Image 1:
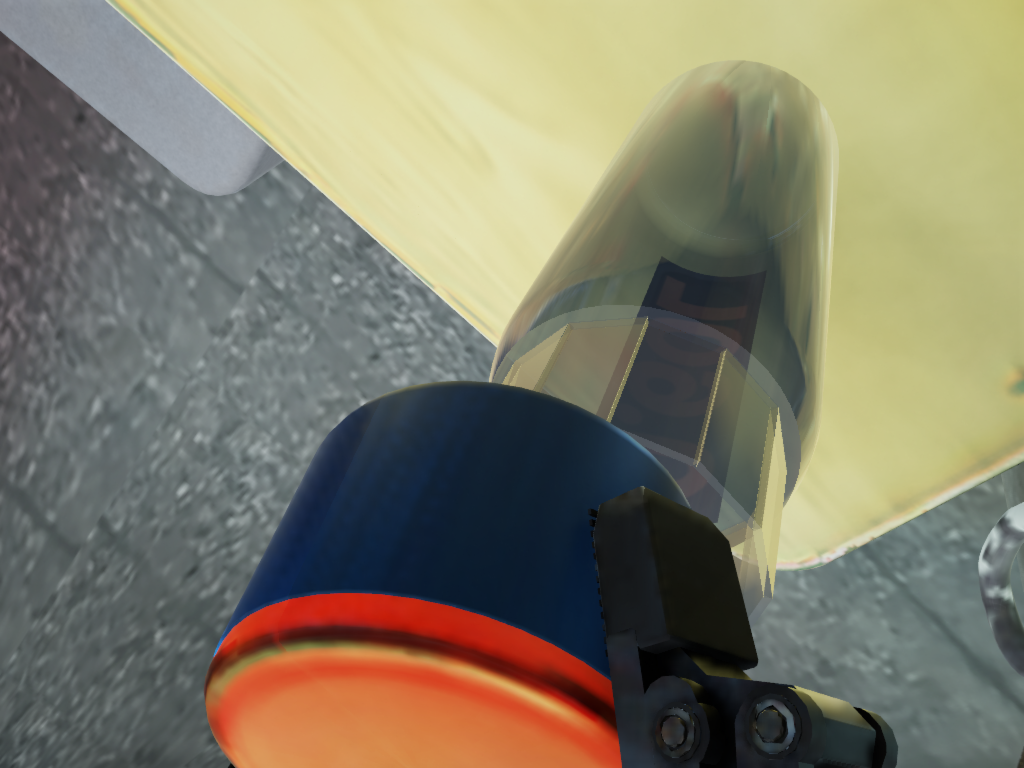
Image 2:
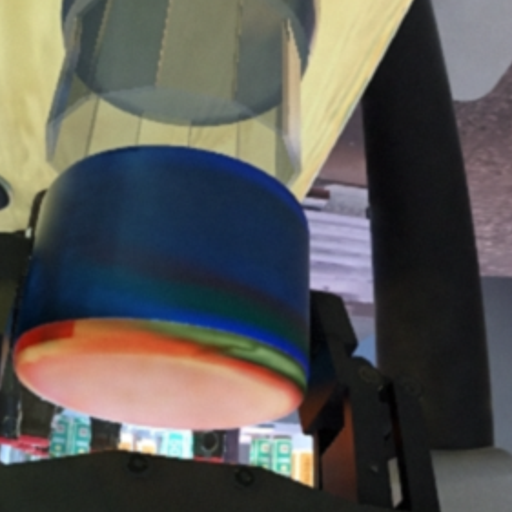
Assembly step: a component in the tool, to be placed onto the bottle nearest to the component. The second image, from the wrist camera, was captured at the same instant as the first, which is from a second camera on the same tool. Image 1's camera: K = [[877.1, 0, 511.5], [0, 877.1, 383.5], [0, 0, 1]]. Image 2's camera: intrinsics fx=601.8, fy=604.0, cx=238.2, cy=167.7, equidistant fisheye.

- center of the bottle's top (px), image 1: [596, 557]
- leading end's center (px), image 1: [500, 534]
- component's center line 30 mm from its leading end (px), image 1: [449, 702]
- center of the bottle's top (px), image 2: [170, 167]
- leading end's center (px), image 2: [174, 229]
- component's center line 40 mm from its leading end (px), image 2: [158, 394]
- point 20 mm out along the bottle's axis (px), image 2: [160, 253]
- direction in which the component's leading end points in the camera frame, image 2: [0.03, -0.79, 0.61]
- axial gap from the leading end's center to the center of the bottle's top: 7.3 mm
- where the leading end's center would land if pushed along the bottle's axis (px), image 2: [177, 202]
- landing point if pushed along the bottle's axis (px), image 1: [514, 504]

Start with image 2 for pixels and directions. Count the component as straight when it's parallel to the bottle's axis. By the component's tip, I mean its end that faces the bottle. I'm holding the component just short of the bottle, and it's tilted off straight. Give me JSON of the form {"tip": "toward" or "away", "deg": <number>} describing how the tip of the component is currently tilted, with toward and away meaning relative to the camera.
{"tip": "away", "deg": 7}

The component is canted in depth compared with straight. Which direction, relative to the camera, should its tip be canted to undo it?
Toward the camera

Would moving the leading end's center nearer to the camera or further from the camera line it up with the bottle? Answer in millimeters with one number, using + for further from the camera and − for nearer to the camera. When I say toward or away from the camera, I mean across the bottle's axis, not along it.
-16.2

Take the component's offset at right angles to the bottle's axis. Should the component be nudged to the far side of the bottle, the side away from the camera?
No
